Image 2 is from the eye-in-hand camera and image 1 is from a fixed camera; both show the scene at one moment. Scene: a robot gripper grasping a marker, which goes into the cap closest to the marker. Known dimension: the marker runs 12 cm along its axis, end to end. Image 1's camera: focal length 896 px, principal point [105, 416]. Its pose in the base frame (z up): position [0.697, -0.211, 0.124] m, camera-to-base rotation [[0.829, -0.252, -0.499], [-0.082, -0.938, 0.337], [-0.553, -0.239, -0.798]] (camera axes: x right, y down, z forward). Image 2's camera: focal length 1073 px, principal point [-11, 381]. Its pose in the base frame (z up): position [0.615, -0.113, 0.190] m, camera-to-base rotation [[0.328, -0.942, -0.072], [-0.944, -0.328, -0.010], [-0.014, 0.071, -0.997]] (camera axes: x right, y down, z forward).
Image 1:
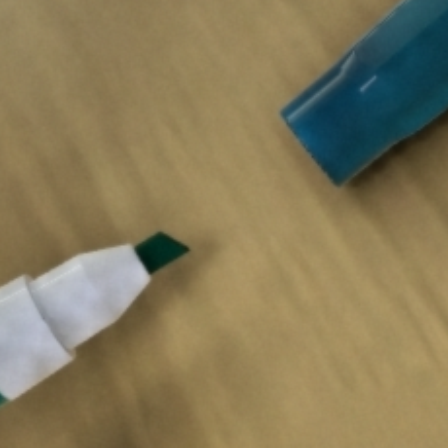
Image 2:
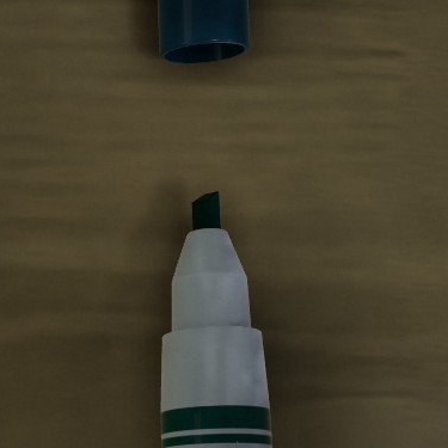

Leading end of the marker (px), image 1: [185, 241]
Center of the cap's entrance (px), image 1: [308, 150]
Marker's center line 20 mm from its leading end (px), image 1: [77, 306]
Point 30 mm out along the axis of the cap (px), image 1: [155, 276]
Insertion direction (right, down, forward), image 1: [0.75, -0.58, -0.33]
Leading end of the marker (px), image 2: [207, 190]
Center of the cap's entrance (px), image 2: [204, 53]
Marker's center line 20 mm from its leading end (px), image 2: [212, 309]
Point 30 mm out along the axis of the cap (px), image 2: [211, 235]
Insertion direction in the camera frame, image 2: [-0.05, -1.00, -0.06]
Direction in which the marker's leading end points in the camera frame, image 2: [-0.01, -0.99, 0.15]
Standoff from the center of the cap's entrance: 22.7 mm
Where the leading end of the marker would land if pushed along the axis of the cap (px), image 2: [202, 51]
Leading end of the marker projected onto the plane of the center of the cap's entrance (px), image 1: [302, 143]

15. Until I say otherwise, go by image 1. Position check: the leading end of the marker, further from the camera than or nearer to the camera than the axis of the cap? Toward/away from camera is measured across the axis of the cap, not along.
Nearer

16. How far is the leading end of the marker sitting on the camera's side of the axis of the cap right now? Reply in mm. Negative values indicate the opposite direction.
0.8

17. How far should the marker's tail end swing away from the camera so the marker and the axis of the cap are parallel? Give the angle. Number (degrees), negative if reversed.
8

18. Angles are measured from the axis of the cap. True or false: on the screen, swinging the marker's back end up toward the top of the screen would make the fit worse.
True

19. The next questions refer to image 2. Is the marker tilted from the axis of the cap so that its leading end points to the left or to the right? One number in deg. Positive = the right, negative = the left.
0

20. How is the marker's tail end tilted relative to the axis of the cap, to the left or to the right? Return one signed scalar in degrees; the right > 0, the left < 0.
0
